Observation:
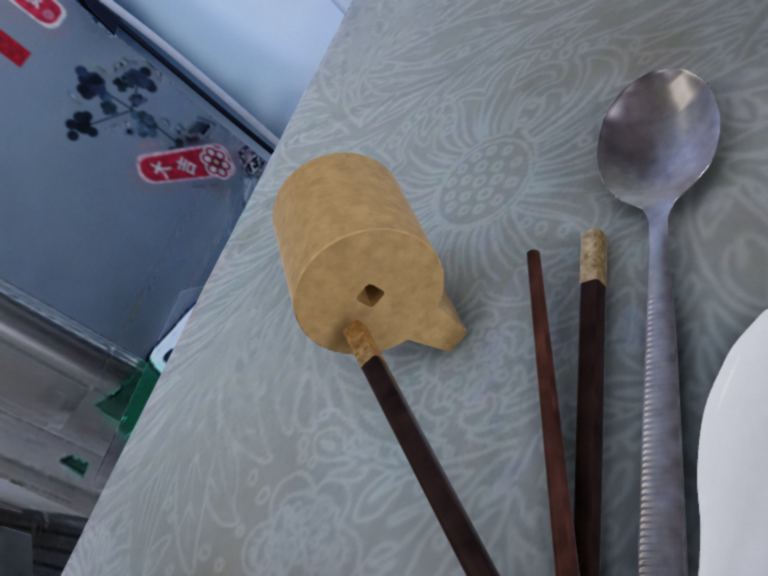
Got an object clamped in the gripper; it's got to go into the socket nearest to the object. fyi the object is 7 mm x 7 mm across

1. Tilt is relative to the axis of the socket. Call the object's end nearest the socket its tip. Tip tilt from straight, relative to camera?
4° away from the camera.
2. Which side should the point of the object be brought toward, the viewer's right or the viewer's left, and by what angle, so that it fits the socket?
The viewer's right, 5°
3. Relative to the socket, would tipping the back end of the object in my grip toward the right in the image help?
No
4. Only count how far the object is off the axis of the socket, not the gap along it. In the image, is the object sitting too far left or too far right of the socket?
Left
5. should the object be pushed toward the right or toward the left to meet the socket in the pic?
toward the right
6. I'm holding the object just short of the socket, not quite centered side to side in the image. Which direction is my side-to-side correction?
Rightward.
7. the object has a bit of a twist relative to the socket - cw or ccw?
cw
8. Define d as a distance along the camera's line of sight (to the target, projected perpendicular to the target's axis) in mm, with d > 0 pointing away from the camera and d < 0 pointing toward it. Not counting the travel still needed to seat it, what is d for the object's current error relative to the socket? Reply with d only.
6
